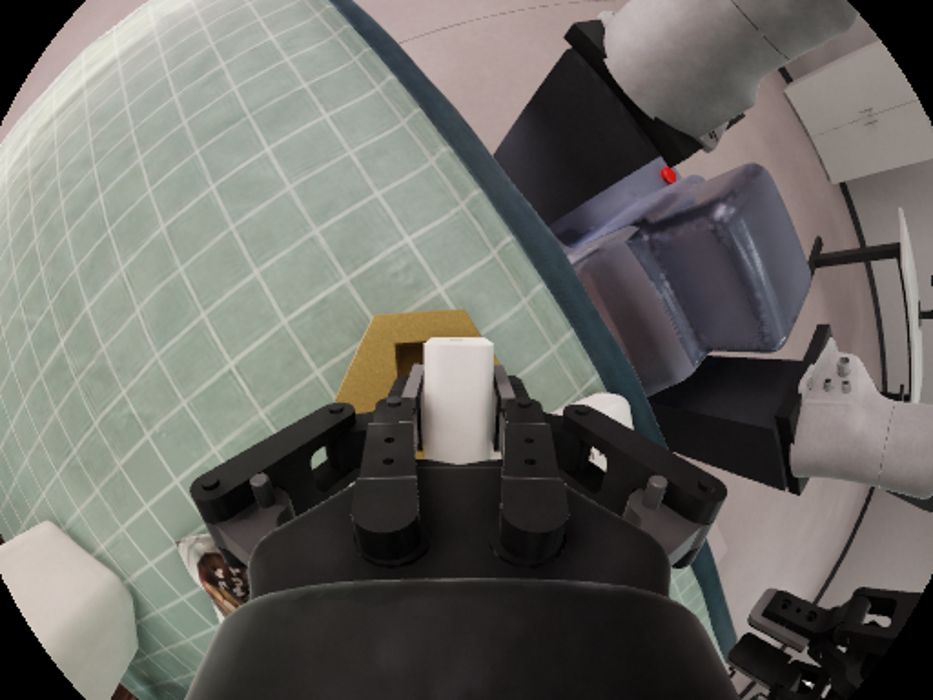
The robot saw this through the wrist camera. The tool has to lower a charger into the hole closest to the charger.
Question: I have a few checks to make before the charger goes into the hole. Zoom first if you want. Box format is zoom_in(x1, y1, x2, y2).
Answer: zoom_in(360, 320, 560, 520)
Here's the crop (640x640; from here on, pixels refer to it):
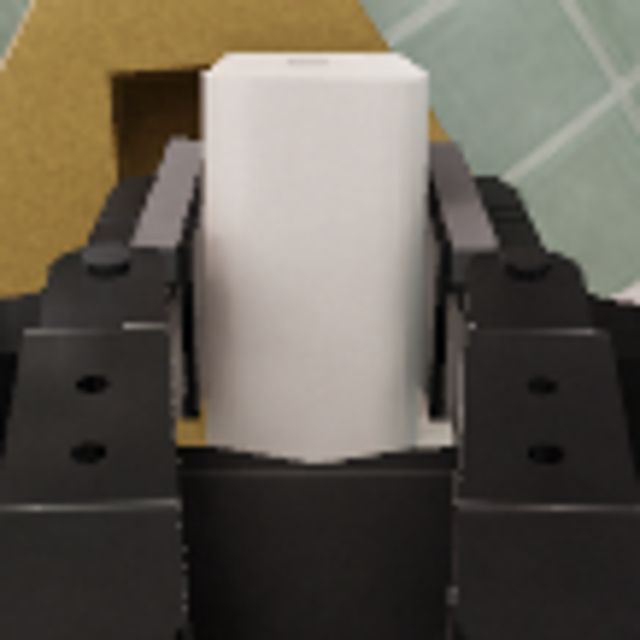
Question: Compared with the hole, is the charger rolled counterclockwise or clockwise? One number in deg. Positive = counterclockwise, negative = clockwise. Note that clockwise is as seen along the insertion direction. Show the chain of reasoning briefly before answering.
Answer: Across its leading end, its midline runs from (243, 211) to (385, 212)
Matched to the hole, that would run from (243, 216) to (385, 207)
So it's rolled about 4° clockwise
So: -4
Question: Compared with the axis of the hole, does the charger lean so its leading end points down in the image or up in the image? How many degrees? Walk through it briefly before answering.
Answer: Leading end at (314, 212)
50 mm back along its center line: (314, 297)
If it were straight, that would be at (407, 267)
The difference has a component of 27.8 px down in the image
At about 8.74 px/mm, that's 27.8 / 8.74 = 3.2 mm
Its tail end leans asin(3.2 / 50) = 4° that way, so its leading end points up in the image
So: 4 degrees up
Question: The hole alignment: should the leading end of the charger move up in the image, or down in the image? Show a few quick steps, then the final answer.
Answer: Leading end at (314, 212), hole at (209, 226)
Gap along the axis ≈ 11.4 mm
Pushed straight in, it lands at (299, 203)
Its miss has a component of 20.8 px up in the image
Scale that way ≈ 6.08 px/mm
Offset = 20.8 / 6.08 = 3.4 mm
So: down
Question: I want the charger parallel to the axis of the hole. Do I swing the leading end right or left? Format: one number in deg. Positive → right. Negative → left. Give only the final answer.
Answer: -12
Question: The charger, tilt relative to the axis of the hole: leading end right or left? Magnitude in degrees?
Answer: 12 degrees right
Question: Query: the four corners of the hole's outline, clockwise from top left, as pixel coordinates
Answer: (108, 73), (282, 59), (307, 369), (138, 389)
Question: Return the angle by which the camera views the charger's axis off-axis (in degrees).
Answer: 11
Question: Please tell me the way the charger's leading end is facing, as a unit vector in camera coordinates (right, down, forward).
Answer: [-0.02, -0.09, 1.00]
